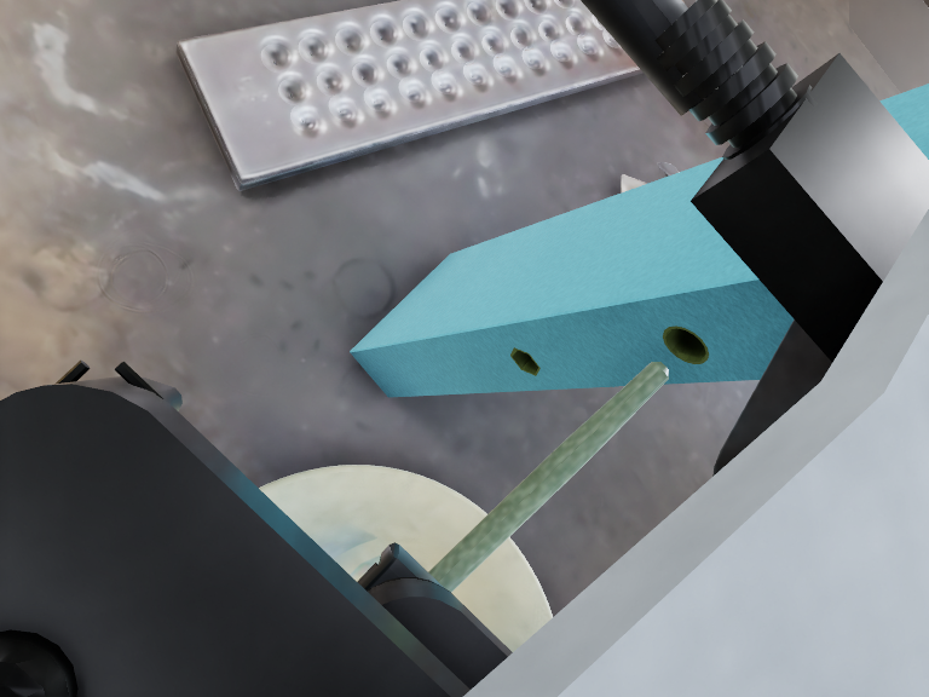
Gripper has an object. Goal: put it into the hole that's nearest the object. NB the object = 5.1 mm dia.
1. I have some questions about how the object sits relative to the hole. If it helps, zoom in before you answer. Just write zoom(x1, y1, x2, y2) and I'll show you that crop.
zoom(570, 280, 800, 510)
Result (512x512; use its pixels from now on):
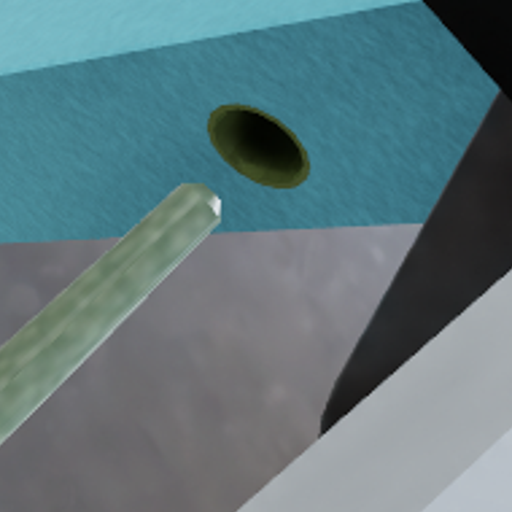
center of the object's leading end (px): [211, 192]
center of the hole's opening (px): [257, 146]
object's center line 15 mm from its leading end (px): [67, 331]
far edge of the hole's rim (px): [240, 169]
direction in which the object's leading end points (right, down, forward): [0.72, -0.70, -0.02]
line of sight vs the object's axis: 82°
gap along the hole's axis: 5 mm
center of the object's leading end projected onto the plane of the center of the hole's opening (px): [247, 145]

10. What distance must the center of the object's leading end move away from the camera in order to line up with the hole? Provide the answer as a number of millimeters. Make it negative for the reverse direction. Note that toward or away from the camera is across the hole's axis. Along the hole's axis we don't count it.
-1

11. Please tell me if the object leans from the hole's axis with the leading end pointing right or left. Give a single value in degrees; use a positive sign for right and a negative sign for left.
8

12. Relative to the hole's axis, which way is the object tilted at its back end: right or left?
left

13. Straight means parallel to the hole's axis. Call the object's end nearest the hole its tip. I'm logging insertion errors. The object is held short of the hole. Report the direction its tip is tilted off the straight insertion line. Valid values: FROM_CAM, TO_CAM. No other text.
TO_CAM
